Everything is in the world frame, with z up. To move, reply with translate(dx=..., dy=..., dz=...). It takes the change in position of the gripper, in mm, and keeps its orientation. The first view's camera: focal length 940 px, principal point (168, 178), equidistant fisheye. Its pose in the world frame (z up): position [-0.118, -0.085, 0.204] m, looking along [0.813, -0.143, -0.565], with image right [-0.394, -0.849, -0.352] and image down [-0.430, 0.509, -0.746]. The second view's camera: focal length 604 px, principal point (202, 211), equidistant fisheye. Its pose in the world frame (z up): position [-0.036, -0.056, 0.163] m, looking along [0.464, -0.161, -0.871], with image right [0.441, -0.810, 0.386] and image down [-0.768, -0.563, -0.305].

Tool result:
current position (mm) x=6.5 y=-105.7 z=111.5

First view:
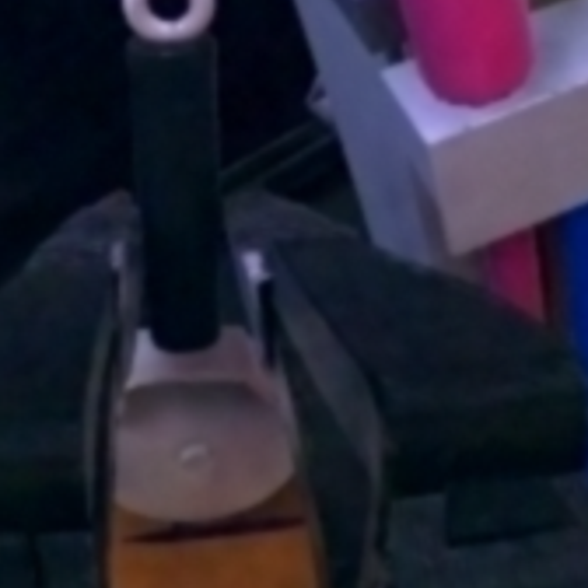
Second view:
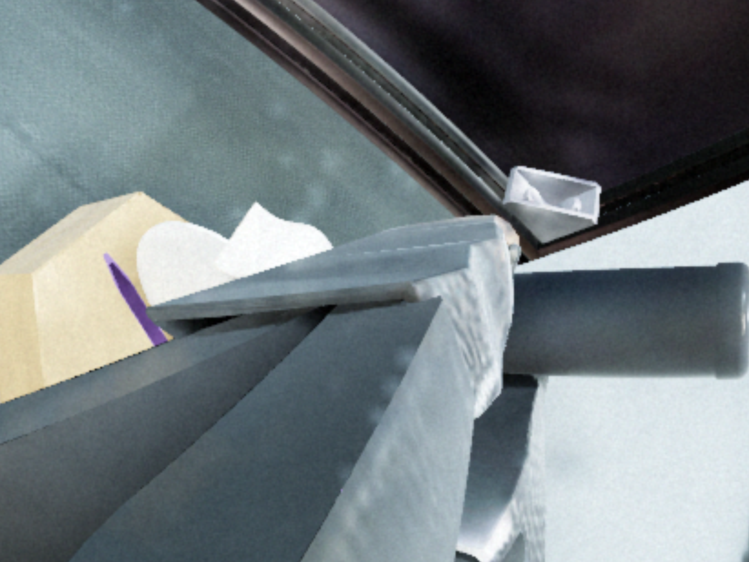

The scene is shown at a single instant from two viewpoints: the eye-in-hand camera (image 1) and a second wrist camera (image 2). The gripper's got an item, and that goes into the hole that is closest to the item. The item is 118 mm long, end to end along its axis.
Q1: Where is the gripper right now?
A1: x=6.5 y=-105.7 z=111.5
